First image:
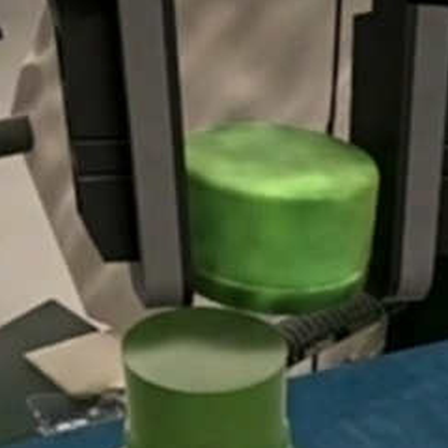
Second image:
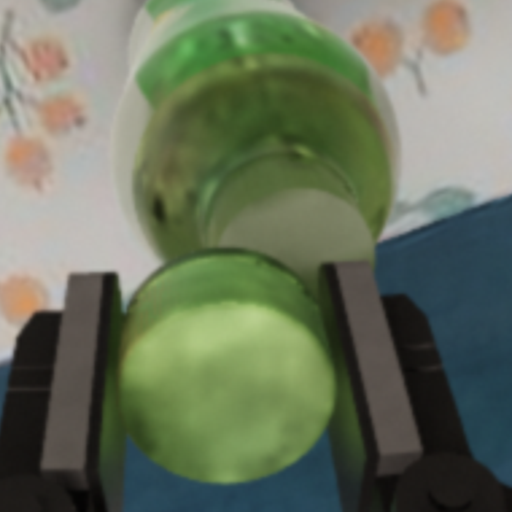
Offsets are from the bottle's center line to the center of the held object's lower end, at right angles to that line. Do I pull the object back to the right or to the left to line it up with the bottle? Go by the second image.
right
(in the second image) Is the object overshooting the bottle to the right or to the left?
left
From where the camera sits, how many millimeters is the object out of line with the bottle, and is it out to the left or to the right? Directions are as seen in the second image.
13.4 mm, to the left
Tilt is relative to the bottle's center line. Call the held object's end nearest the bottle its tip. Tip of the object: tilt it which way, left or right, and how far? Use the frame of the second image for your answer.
2° to the left
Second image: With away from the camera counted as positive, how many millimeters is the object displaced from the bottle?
5.5 mm
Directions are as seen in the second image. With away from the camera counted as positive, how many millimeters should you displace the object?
-5.5 mm
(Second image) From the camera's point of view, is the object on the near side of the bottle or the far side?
The far side.
